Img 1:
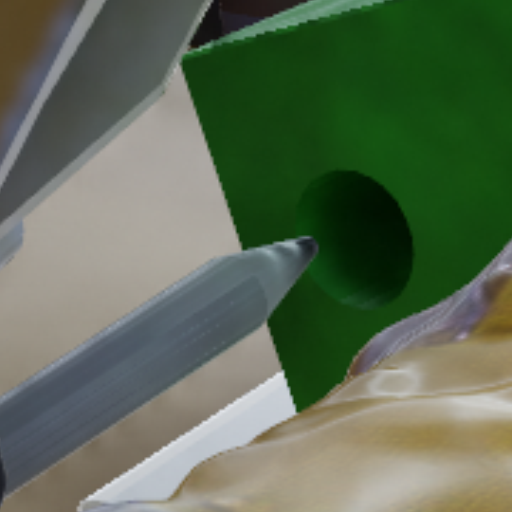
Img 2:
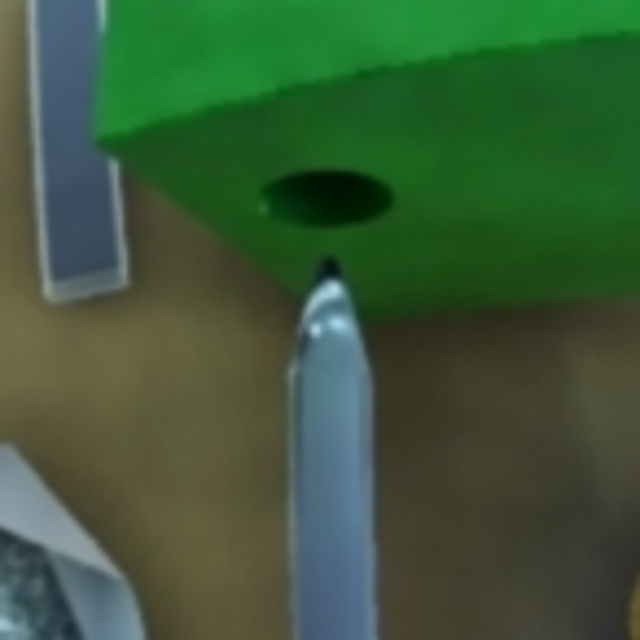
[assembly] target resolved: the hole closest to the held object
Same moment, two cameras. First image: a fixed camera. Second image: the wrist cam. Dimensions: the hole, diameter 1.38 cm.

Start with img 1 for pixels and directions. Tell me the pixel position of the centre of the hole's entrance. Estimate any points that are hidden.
(353, 239)

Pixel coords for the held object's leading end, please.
(309, 245)

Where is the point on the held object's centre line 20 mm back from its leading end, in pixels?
(180, 331)

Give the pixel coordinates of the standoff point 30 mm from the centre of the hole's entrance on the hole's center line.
(156, 332)

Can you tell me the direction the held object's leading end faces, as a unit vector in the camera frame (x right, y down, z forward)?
[0.55, -0.41, 0.73]

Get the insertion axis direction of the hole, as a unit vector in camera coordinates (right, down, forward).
[0.56, -0.30, 0.77]

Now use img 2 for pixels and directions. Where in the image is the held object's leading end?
(328, 259)

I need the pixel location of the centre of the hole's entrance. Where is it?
(325, 200)

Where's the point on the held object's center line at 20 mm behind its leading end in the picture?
(332, 459)

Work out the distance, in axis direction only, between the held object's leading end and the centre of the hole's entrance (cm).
0.73

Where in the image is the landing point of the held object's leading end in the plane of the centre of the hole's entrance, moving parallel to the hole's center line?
(328, 193)

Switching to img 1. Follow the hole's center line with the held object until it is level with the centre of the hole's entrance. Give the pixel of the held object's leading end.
(356, 223)

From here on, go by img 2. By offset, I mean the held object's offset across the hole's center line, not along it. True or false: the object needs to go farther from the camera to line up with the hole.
True

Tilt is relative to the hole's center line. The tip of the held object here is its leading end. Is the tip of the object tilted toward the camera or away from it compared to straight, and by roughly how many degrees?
Toward the camera, 6.7°

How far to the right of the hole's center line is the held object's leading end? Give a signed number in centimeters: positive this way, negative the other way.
0.03

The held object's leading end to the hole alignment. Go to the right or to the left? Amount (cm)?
0.03 cm left

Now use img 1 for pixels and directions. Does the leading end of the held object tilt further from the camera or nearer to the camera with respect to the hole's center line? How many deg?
3.0° nearer

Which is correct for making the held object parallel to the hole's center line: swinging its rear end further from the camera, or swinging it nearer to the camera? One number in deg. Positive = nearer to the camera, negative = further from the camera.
3.0

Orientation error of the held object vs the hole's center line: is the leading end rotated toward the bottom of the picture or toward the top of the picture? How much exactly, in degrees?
6.0° up

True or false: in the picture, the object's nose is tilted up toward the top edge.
True

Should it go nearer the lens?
No

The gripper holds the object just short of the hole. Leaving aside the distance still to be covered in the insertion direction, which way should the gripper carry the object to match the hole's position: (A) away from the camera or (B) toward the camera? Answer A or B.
A
